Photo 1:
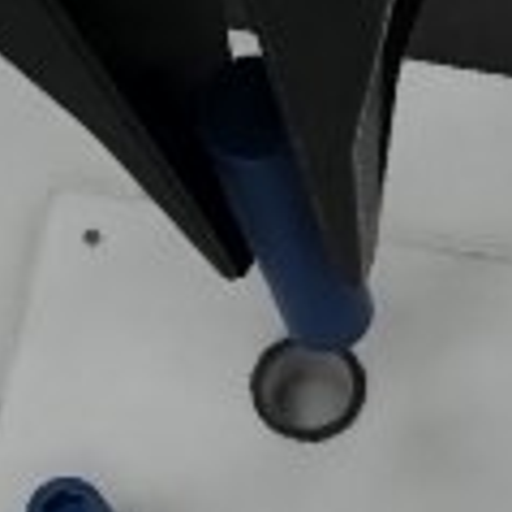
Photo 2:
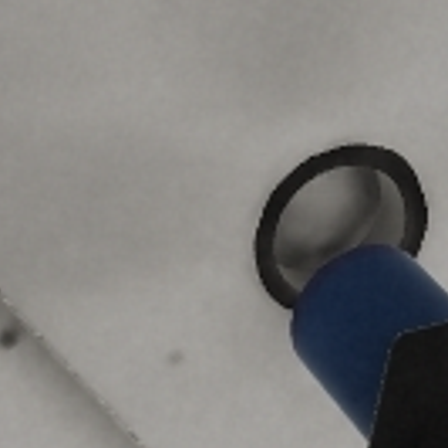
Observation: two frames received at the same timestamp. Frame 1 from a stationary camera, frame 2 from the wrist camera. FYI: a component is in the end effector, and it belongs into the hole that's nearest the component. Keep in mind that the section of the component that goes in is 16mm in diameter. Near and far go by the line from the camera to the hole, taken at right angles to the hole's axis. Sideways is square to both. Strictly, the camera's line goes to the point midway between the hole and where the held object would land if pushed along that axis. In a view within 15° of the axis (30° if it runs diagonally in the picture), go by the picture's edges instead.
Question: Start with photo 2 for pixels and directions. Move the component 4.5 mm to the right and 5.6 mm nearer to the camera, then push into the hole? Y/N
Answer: No. That move goes the wrong way. Swing the component's tail end 4° nearer to the camera, pivoting on its leading end. Move the component 4.5 mm to the right and 5.6 mm further from the camera. Then push it straight in.
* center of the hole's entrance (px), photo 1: [308, 386]
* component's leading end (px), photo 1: [328, 311]
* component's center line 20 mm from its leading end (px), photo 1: [305, 244]
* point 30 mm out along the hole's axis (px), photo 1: [285, 302]
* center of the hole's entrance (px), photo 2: [342, 234]
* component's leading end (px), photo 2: [357, 310]
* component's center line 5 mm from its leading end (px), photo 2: [379, 333]
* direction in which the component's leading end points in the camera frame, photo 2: [-0.52, -0.50, 0.69]
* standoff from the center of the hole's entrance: 19.9 mm
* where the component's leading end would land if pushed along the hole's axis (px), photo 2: [286, 230]
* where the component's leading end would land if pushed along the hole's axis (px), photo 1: [339, 366]
